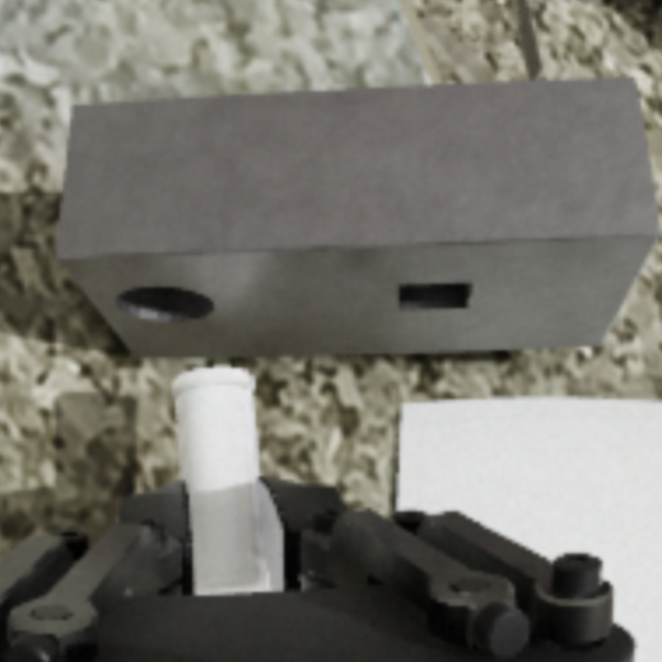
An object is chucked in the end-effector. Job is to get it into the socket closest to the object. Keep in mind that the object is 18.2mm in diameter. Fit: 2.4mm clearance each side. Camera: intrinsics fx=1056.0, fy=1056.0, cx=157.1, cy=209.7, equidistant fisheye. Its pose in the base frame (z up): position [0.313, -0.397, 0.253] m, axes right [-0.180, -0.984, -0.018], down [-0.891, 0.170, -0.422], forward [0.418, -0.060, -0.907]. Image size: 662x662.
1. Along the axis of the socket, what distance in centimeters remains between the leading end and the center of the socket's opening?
1.6 cm

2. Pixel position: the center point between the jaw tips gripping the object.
(220, 488)

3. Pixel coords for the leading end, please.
(212, 378)

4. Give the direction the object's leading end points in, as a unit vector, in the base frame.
[0.99, -0.12, -0.03]

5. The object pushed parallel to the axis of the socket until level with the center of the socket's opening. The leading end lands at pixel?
(215, 310)

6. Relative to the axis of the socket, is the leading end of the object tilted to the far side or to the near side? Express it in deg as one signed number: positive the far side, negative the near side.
+1.5

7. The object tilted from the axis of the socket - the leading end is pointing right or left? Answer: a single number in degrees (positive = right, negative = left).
-6.5

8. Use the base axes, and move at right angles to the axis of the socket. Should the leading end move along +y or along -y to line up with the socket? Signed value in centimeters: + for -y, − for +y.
-1.1

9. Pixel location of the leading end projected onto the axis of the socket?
(160, 373)

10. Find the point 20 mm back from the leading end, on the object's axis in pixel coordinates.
(219, 464)

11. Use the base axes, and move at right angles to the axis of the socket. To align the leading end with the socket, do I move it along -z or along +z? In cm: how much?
Can't tell exactly from this view: somewhere between 0.6 cm -z and 0.5 cm +z. I'd look again from closer, or from another side.

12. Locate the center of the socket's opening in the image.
(164, 304)

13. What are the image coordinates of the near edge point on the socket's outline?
(164, 286)

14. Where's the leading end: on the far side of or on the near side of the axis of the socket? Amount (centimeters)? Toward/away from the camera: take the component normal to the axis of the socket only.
Unclear from this view: somewhere between 0.6 cm to the near side and 0.4 cm to the far side. I'd look again from closer, or from another side.

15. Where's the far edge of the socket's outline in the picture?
(165, 320)

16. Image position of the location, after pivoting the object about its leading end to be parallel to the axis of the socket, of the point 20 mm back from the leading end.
(208, 465)

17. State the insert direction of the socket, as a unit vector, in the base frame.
[0.97, -0.24, 0.00]
